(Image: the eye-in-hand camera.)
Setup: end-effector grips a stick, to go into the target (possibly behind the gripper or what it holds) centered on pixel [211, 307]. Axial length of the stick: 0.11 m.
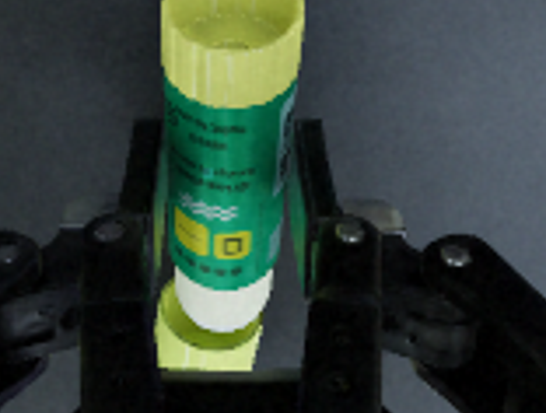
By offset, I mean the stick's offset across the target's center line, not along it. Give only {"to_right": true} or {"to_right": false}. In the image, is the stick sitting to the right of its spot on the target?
{"to_right": true}

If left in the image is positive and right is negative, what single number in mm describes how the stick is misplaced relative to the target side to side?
-2.2 mm

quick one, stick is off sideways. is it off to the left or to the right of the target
to the right

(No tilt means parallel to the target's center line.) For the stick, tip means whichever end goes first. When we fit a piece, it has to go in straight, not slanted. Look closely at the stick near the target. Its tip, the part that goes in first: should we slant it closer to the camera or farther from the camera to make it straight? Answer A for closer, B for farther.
A

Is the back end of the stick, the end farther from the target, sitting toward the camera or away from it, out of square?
Toward the camera

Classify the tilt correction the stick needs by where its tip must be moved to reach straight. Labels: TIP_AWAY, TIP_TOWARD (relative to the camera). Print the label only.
TIP_TOWARD

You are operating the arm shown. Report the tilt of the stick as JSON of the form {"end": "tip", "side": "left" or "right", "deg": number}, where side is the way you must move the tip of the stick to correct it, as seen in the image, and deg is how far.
{"end": "tip", "side": "left", "deg": 5}
